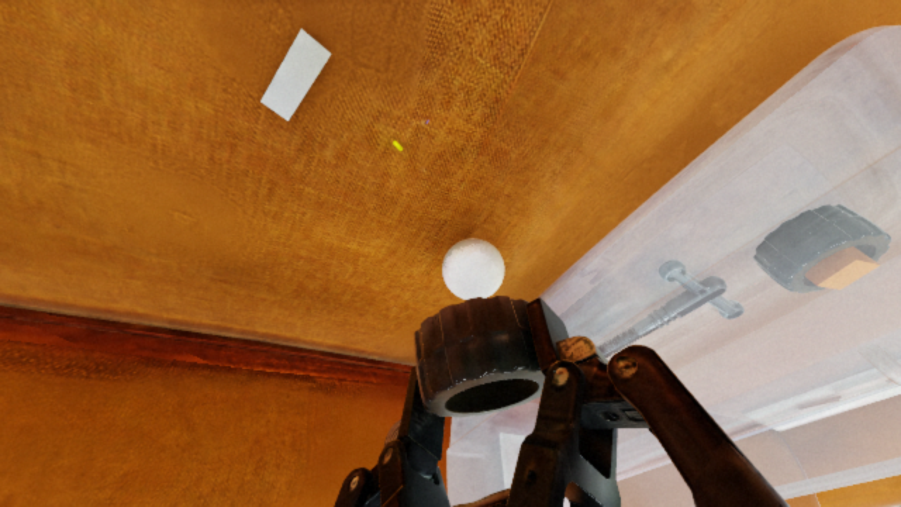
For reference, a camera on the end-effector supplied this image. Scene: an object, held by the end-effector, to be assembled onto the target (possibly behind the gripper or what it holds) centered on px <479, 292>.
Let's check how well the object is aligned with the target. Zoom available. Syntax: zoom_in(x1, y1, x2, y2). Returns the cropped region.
zoom_in(380, 250, 570, 440)
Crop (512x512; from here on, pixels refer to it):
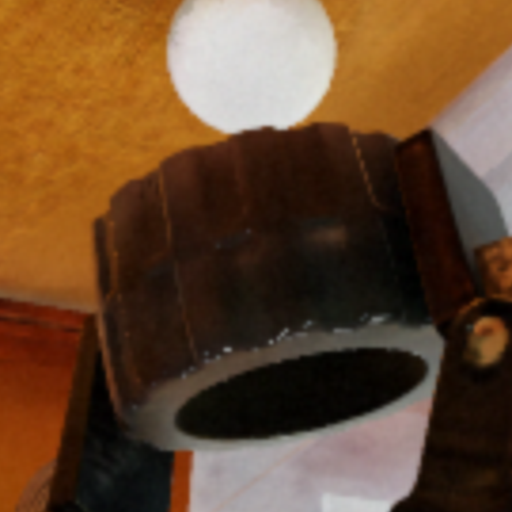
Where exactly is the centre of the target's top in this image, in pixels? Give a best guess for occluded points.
(267, 112)
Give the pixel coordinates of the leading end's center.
(258, 215)
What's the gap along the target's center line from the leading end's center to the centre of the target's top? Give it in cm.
2.52 cm
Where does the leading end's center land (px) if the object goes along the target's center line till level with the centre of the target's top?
(233, 110)
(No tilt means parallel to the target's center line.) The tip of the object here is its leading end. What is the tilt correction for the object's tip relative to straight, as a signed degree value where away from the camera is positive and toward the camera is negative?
+8°
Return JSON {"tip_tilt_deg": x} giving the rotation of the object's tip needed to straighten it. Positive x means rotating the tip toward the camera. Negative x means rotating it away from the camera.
{"tip_tilt_deg": -8}
